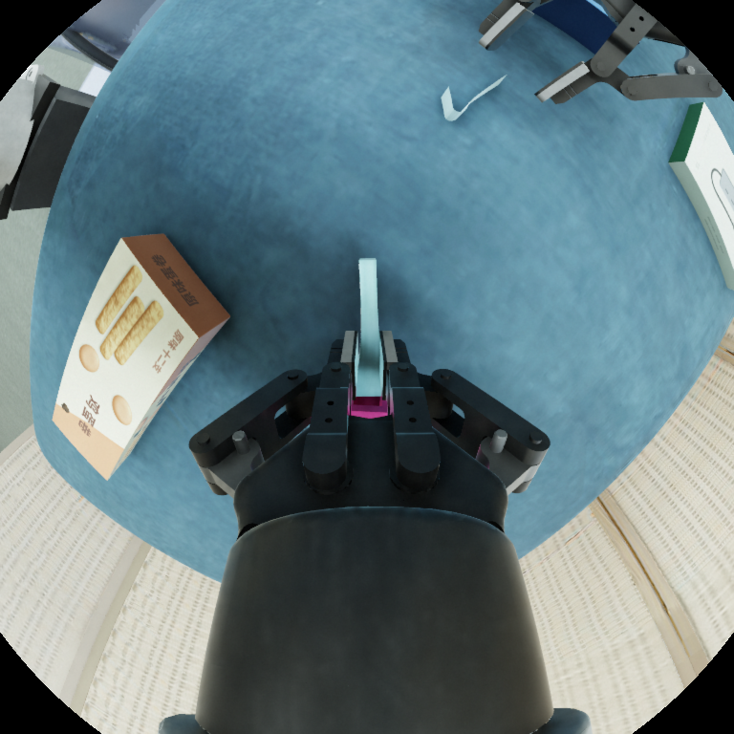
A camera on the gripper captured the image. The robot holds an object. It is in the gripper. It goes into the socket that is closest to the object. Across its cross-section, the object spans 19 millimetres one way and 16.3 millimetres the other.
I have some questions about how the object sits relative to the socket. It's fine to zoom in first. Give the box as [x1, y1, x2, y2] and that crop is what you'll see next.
[270, 230, 470, 430]
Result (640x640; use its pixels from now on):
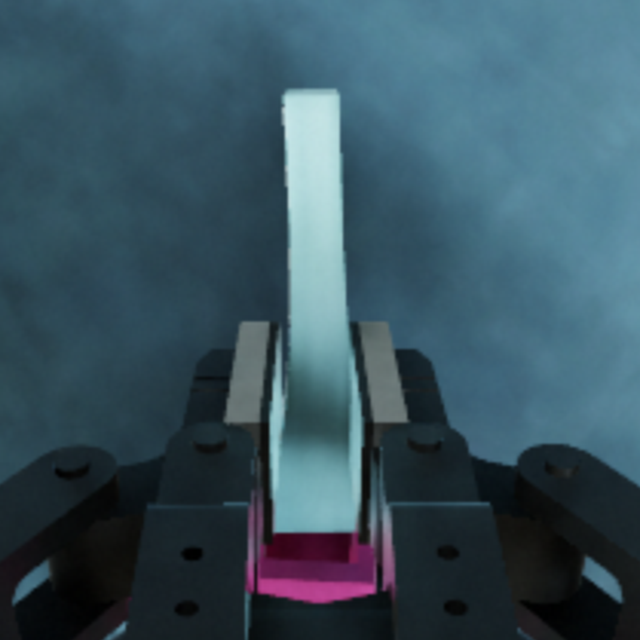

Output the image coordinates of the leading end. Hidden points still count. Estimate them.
[309, 508]

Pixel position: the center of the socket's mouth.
[310, 533]

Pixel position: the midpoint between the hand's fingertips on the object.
[314, 388]

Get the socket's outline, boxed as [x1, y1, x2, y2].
[262, 507, 357, 563]

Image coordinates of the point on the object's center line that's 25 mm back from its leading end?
[306, 382]

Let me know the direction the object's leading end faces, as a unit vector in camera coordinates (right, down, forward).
[0.02, 0.92, 0.39]

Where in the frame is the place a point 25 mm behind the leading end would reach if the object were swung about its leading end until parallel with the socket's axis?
[317, 383]

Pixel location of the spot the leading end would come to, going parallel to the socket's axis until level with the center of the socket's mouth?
[308, 528]

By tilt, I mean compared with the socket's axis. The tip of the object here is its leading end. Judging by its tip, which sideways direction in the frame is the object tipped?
Right

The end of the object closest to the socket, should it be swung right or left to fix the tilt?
It should be swung left.

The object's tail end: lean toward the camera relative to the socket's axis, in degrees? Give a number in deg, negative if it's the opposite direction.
-0.9

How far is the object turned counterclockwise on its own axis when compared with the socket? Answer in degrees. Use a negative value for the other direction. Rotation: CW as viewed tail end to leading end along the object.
0.2

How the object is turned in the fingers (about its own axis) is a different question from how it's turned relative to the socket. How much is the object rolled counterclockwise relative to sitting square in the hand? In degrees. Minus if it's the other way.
-0.2

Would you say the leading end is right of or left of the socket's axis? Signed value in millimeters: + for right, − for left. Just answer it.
-0.4

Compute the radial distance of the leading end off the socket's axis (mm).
2.0 mm
